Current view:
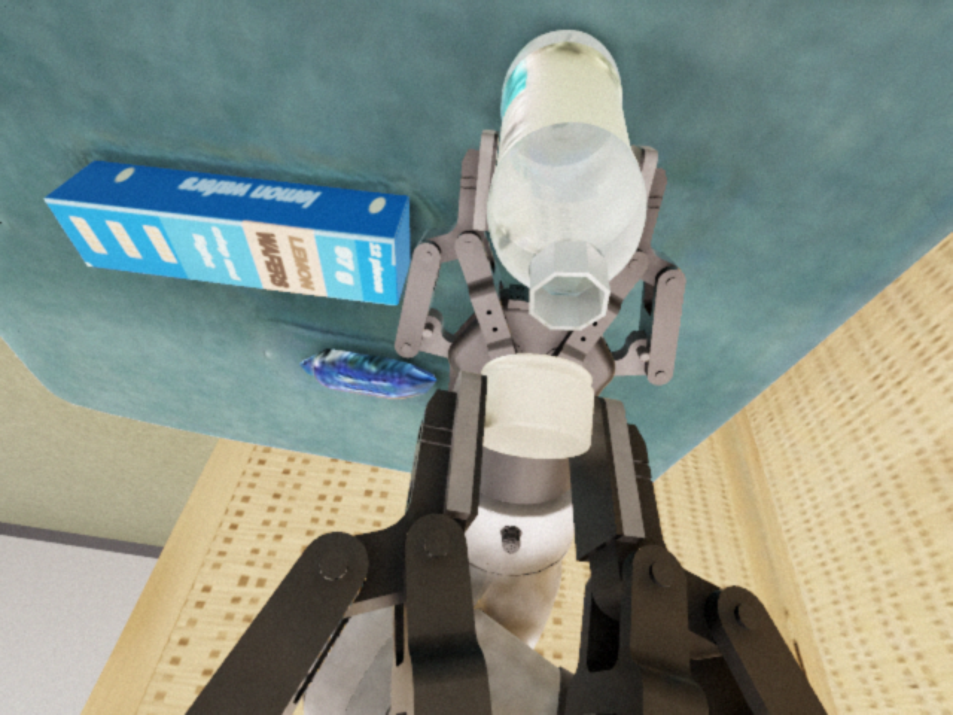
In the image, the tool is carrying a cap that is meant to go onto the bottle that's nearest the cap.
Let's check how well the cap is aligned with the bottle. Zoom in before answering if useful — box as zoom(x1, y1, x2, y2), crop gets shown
zoom(390, 250, 680, 540)
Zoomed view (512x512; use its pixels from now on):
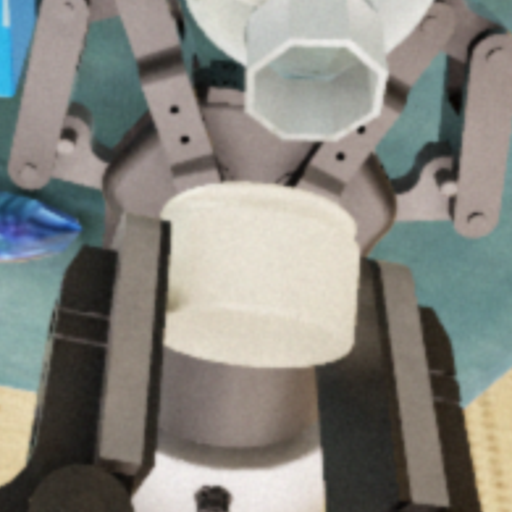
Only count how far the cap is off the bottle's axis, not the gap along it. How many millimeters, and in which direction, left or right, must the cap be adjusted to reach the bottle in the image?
9.6 mm, right
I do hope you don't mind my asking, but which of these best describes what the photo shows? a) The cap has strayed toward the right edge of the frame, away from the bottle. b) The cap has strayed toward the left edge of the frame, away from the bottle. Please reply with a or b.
b
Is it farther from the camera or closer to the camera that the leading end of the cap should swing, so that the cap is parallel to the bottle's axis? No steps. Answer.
farther
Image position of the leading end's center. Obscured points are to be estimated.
(256, 224)
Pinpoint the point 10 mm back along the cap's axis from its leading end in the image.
(252, 285)
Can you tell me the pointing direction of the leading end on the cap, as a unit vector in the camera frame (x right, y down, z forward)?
[0.12, -0.90, 0.42]
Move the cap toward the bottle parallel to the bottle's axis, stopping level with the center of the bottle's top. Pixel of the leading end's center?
(258, 95)
